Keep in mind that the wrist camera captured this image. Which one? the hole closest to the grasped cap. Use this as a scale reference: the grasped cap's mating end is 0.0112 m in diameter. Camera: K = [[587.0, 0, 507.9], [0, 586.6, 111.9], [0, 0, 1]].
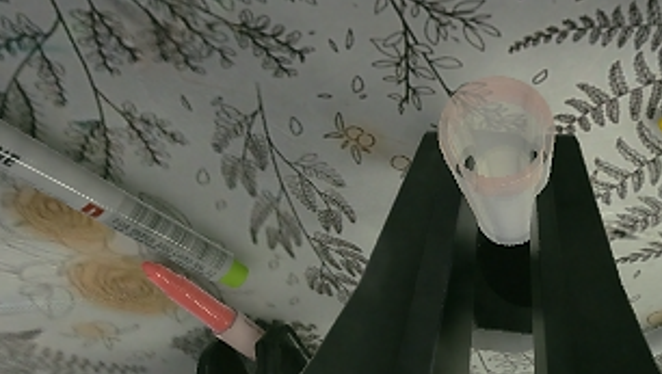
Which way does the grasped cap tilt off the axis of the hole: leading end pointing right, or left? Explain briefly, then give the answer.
Leading end at (509, 211)
30 mm back along its center line: (501, 160)
If it were straight, that would be at (555, 141)
The difference has a component of 53.0 px left
At about 8.47 px/mm, that's 53.0 / 8.47 = 6.3 mm
Its tail end leans asin(6.3 / 30) = 12° that way, so its leading end points right
Answer: right

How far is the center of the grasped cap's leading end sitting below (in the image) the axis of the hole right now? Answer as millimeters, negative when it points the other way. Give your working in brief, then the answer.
Leading end at (509, 211), hole at (529, 253)
Gap along the axis ≈ 1.5 mm
Pushed straight in, it lands at (508, 213)
Its miss has a component of 39.4 px up in the image
Scale that way ≈ 6.09 px/mm
Offset = 39.4 / 6.09 = 6.5 mm
Answer: -6.5

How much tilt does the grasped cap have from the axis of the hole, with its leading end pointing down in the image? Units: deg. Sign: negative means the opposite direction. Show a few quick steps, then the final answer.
Leading end at (509, 211)
30 mm back along its center line: (501, 160)
If it were straight, that would be at (555, 141)
The difference has a component of 19.7 px down in the image
At about 8.04 px/mm, that's 19.7 / 8.04 = 2.5 mm
Its tail end leans asin(2.5 / 30) = 5° that way, so its leading end points up in the image
Answer: -5
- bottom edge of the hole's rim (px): (530, 307)
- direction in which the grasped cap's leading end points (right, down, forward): [0.03, 0.35, 0.94]
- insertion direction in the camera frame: [-0.18, 0.42, 0.89]
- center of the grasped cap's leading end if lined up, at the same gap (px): (531, 252)
